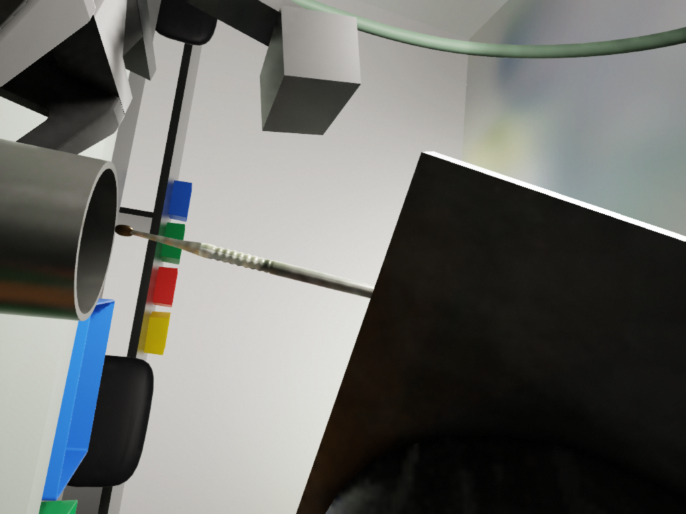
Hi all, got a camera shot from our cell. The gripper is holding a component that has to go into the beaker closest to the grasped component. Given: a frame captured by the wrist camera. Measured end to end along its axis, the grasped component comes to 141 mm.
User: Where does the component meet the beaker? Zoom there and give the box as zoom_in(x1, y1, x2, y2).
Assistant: zoom_in(0, 70, 290, 360)
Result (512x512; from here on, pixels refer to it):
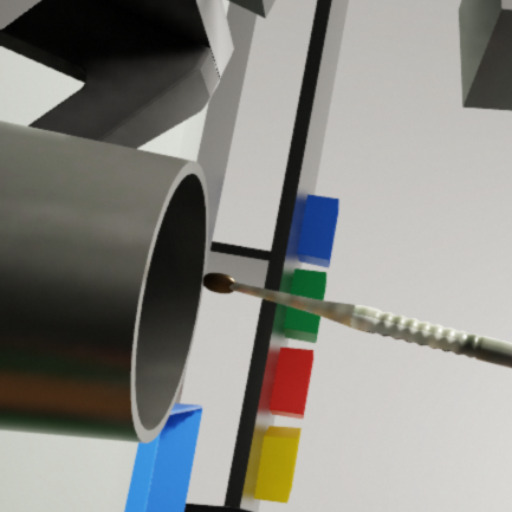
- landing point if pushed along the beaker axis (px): [176, 275]
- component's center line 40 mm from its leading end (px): [446, 340]
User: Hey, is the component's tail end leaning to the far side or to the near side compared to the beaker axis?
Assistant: near side
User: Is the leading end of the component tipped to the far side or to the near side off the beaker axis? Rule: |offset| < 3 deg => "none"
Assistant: far side
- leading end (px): [203, 279]
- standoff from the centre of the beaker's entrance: 4 mm
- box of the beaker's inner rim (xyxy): [134, 174, 205, 430]
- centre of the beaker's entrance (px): [174, 301]
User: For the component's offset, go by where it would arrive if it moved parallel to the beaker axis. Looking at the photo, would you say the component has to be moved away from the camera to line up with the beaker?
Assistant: Yes
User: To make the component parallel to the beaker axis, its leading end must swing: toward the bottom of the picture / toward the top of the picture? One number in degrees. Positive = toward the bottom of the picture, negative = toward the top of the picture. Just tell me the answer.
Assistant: +6
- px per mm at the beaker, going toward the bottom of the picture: 6.1
